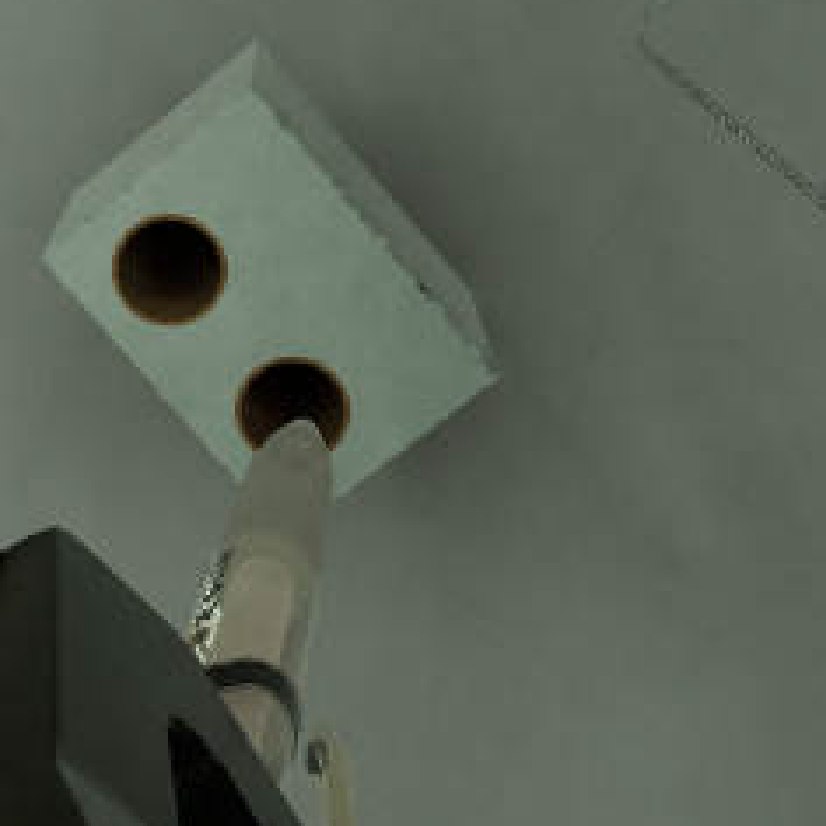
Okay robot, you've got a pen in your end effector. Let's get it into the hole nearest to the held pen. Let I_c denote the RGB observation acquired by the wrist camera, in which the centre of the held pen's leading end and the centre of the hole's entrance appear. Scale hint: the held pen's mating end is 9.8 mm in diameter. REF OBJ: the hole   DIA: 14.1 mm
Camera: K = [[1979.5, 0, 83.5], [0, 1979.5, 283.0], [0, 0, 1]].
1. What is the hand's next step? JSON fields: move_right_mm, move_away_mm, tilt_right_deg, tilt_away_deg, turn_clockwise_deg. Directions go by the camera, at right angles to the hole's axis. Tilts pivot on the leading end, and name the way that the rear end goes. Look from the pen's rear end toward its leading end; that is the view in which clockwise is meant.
{"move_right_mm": -1.3, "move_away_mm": 6.9, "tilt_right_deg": 4, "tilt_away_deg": 4, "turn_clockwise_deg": 0}

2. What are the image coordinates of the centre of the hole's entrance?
(292, 411)

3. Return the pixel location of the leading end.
(302, 432)

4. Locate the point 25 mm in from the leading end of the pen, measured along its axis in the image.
(287, 490)

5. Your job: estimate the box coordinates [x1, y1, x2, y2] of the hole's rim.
[240, 362, 344, 460]

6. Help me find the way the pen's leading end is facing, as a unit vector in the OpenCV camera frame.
[0.17, -0.18, 0.97]

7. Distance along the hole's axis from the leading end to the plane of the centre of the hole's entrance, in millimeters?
29 mm

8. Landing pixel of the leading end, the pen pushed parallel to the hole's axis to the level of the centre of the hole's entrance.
(301, 363)
